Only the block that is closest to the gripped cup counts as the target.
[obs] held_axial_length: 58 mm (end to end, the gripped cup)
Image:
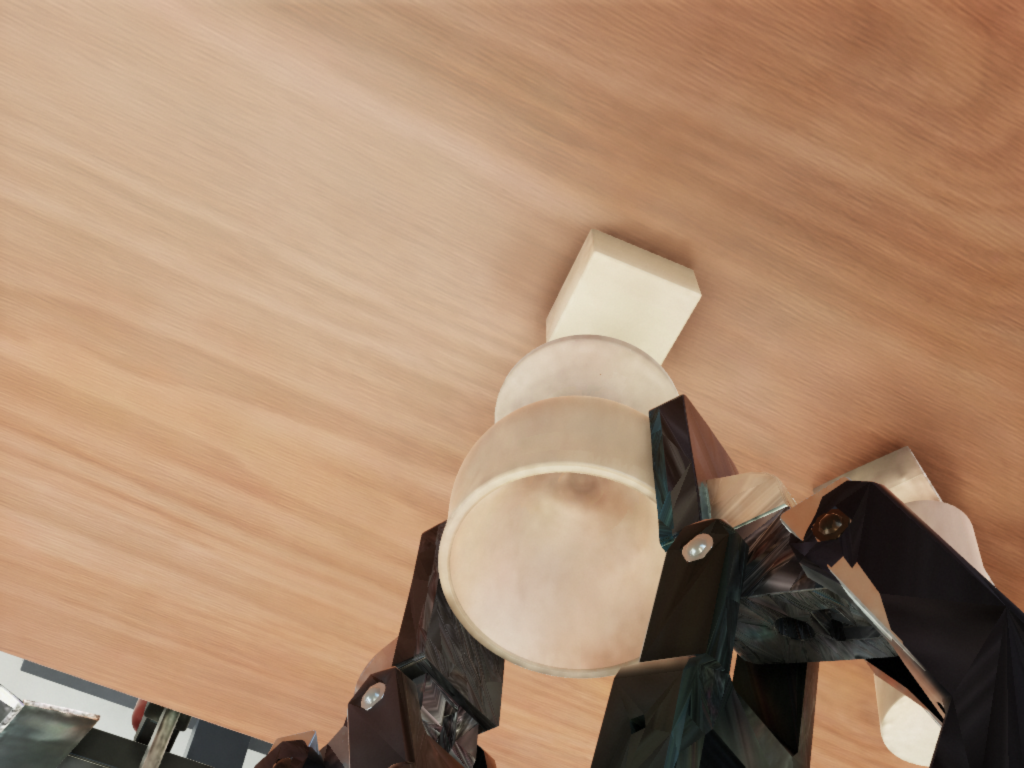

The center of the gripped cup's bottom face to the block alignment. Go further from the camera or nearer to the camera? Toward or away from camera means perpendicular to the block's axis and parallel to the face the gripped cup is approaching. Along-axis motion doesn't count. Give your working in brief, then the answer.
Leading end at (588,416), block at (622,321)
Gap along the axis ≈ 30.7 mm
Pushed straight on, it lands at (584,348)
Its miss has a component of 22.4 px further from the camera
Scale that way ≈ 3.51 px/mm
Offset = 22.4 / 3.51 = 6.4 mm
Answer: nearer
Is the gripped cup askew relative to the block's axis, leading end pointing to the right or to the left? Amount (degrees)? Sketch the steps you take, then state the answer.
Leading end at (588,416)
50 mm back along its center line: (572,551)
If it were straight, that would be at (598,571)
The difference has a component of 23.0 px to the left
At about 5.58 px/mm, that's 23.0 / 5.58 = 4.1 mm
Its tail end leans asin(4.1 / 50) = 5° that way, so its leading end points to the right
Answer: 5 degrees right
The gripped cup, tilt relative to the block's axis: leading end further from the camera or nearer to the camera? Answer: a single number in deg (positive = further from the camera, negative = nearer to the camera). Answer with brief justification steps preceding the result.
If it were straight, the gripped cup would be seen about 34° from end-on
It's seen about 29° from end-on
Its tail end leans 34 - 29 = 5° nearer to the camera, so its leading end points further from the camera
Answer: +5
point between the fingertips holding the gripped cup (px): (576,491)
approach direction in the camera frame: [0.03, -0.53, 0.85]
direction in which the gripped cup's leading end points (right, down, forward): [0.13, -0.45, 0.88]
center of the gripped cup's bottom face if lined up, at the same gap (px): (631,388)
